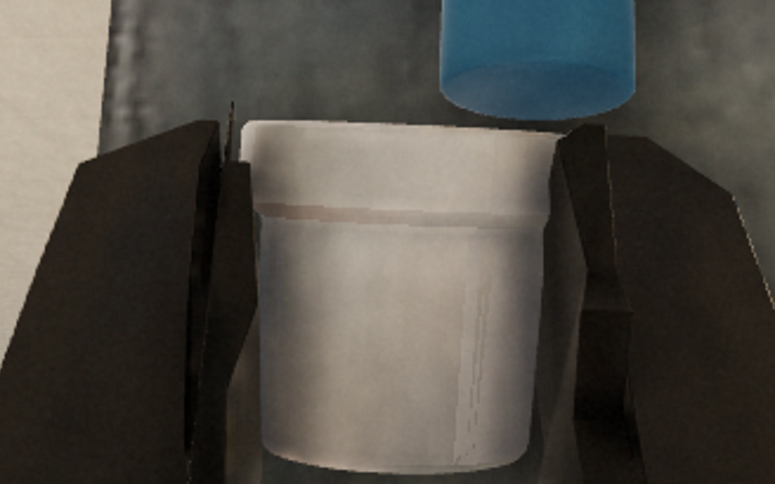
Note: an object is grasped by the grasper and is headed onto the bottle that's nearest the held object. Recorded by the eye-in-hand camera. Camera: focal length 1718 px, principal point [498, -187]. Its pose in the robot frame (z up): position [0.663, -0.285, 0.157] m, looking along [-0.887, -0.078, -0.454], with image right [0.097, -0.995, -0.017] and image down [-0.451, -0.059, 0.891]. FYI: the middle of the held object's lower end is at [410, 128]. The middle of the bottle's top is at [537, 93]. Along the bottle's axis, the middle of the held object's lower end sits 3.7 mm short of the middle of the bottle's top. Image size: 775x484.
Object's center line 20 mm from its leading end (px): [396, 401]
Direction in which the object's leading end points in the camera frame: [0.04, -0.98, 0.20]
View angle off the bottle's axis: 72°
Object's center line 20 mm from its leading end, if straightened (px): [399, 401]
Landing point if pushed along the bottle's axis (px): [412, 82]
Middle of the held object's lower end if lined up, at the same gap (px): [536, 138]
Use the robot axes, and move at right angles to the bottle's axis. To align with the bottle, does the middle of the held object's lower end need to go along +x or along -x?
-x
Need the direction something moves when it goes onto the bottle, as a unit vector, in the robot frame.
[0.00, 0.00, -1.00]
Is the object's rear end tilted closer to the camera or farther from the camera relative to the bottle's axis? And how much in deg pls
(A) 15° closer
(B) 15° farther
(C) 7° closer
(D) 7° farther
B
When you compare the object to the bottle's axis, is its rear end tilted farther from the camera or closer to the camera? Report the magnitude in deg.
Farther, 15°
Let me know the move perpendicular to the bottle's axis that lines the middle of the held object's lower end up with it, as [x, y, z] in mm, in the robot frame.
[-1.2, -9.9, 0.0]
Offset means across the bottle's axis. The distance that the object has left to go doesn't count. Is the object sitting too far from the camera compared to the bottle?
No
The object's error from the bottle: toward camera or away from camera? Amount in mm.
Toward camera, 2.0 mm.
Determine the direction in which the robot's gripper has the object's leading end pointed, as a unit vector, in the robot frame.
[0.27, 0.00, -0.96]
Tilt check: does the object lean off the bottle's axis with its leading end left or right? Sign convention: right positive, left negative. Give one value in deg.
+1
